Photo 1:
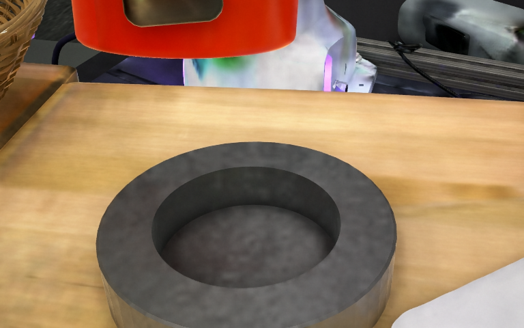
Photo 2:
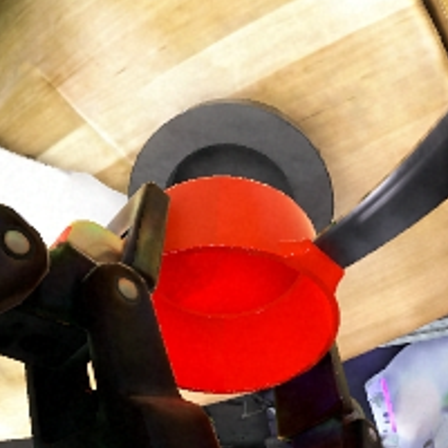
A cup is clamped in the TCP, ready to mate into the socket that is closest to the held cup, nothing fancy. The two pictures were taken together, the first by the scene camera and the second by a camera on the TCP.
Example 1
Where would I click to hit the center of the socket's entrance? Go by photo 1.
(246,220)
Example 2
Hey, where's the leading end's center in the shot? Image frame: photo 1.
(187,39)
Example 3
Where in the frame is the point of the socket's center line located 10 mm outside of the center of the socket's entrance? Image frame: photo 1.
(244,196)
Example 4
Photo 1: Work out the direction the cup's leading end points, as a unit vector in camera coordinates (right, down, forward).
[-0.02, 0.94, 0.34]
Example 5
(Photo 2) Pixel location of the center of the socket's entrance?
(228,209)
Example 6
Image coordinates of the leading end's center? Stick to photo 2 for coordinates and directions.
(221,256)
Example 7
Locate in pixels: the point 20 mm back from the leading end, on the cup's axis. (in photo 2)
(221,303)
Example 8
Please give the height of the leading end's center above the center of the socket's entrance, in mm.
69.2
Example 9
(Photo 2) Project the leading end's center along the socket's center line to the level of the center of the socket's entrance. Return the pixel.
(241,185)
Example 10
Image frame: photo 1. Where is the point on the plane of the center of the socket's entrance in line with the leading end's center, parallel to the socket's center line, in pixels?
(207,231)
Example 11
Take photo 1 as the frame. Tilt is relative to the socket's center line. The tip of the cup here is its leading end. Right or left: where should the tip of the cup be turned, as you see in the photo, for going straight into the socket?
right
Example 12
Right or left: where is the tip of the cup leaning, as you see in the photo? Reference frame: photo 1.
left
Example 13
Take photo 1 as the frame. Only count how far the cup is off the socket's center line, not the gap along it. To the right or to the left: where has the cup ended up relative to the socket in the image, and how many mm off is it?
To the left, 13.3 mm
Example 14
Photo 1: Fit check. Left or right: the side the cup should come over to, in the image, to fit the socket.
Right
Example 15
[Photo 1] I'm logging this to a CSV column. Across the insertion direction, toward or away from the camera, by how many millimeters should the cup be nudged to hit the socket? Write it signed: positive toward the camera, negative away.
-4.0
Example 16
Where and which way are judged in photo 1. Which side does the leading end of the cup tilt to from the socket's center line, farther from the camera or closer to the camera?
Closer
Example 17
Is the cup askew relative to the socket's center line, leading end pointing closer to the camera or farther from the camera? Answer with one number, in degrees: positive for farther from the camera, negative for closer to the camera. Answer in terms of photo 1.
-14
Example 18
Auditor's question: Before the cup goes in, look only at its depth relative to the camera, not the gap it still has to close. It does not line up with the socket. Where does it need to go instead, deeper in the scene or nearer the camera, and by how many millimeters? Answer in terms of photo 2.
Deeper in the scene, 13.6 mm
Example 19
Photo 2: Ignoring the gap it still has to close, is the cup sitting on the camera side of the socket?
Yes
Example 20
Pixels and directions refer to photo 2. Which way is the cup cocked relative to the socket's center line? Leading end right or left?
Left
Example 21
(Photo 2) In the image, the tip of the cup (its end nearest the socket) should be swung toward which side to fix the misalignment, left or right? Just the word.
right
